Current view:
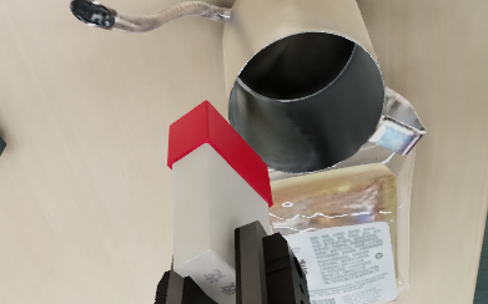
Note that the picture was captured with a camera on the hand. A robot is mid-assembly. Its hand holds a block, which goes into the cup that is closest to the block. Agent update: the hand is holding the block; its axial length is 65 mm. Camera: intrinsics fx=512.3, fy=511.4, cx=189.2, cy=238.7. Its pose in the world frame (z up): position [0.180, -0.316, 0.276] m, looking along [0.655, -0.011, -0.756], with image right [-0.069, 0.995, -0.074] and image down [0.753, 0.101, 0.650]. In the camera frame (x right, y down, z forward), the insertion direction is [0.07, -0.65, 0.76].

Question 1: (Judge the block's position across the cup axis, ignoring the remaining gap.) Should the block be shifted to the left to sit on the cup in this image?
No
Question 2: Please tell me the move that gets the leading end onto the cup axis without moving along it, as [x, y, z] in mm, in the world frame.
[-3.7, 33.7, 0.0]
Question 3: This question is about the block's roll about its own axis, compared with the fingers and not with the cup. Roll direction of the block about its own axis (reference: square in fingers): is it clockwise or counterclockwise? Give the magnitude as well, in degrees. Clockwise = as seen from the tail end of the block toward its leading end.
counterclockwise, 10.6°
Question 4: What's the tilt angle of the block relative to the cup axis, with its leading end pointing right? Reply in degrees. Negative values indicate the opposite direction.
-2.7
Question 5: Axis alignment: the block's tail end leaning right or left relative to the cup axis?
right
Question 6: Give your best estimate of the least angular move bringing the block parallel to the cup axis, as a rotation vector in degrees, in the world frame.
[4, -7, 0]
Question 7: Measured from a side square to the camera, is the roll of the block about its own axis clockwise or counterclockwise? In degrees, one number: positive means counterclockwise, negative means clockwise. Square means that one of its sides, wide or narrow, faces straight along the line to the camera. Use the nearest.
34.5
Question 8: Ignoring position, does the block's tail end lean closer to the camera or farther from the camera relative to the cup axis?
farther
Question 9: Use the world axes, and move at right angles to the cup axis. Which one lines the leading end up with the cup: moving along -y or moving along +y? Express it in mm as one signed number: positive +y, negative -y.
34
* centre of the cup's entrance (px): x=305, y=109
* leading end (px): x=219, y=146
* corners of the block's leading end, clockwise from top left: x=167, y=125, x=206, y=98, x=268, y=165, x=231, y=187
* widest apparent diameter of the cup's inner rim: 158 px
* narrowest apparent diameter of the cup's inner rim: 136 px
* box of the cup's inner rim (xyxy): [229, 33, 383, 171]
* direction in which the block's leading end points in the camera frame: [0.00, -0.74, 0.67]
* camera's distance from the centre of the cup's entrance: 22.1 cm
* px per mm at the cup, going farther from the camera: 2.2
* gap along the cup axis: 30 mm
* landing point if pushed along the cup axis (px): x=222, y=109
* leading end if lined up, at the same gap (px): x=313, y=146
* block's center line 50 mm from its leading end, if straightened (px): x=214, y=233
